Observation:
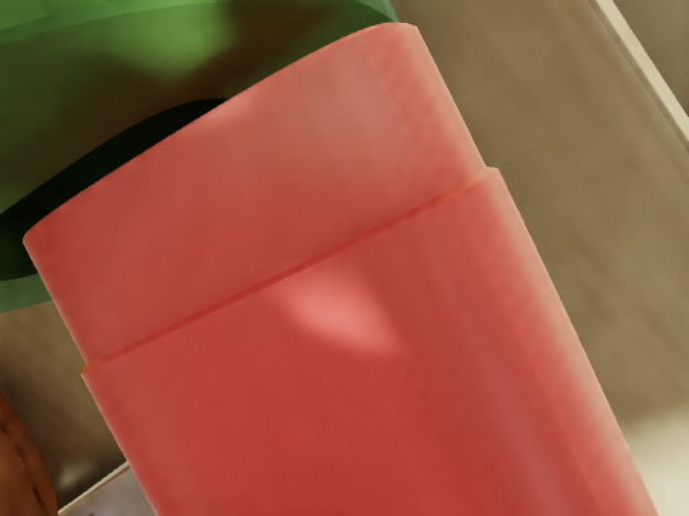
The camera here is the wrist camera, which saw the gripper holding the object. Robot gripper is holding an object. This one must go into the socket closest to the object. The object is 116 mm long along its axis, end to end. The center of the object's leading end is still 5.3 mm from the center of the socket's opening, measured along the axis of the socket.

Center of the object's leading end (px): (207, 135)

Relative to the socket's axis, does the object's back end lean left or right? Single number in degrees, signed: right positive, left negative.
6
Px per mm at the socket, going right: 9.1

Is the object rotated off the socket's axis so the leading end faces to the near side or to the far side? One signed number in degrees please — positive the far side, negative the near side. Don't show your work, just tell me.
-12
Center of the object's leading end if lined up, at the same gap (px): (116, 245)
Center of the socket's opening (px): (100, 202)
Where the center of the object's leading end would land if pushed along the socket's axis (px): (186, 82)

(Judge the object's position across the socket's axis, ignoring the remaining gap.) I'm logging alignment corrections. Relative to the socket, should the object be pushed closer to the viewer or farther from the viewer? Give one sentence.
It should be pushed farther from the viewer.

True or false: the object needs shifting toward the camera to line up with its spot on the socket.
False
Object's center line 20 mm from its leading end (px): (309, 336)
